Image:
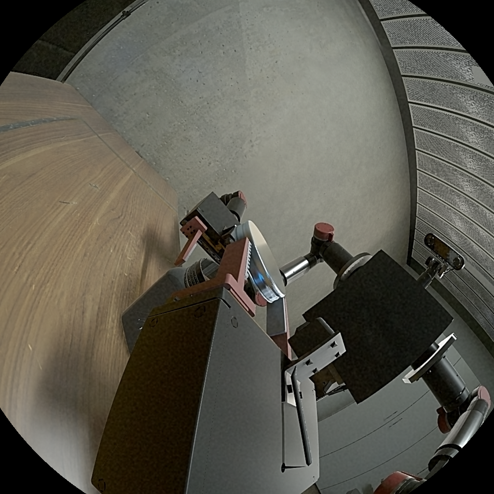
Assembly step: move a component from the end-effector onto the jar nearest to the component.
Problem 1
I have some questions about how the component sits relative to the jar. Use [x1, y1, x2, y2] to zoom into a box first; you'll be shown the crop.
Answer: [170, 190, 300, 320]
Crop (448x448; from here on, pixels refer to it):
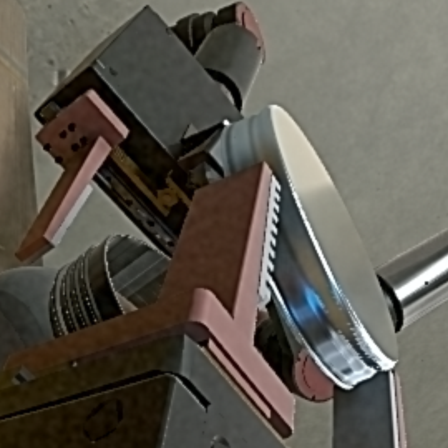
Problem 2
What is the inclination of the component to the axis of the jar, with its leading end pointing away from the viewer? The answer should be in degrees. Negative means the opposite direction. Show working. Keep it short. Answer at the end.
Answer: If it were straight, the component would be seen about 82° from end-on
It's seen about 78° from end-on
Its tail end leans 82 - 78 = 4° toward the viewer, so its leading end points away from the viewer
=> 4
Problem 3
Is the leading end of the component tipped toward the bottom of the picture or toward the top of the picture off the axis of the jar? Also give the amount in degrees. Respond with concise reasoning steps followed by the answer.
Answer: Leading end at (291, 257)
10 mm back along its center line: (322, 242)
If it were straight, that would be at (318, 236)
The difference has a component of 7.4 px toward the bottom of the picture
At about 3.49 px/mm, that's 7.4 / 3.49 = 2.1 mm
Its tail end leans asin(2.1 / 10) = 12° that way, so its leading end points toward the top of the picture
=> Up, 12°
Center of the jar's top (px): (192, 332)
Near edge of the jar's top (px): (153, 361)
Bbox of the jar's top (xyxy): [105, 232, 271, 440]
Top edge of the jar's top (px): (116, 231)
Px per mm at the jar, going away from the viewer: 1.1
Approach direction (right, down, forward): [-0.78, 0.62, 0.12]
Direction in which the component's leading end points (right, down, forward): [-0.88, 0.43, 0.21]
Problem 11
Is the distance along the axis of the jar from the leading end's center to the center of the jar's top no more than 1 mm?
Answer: No
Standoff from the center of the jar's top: 37.9 mm
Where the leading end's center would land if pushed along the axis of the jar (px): (192, 333)
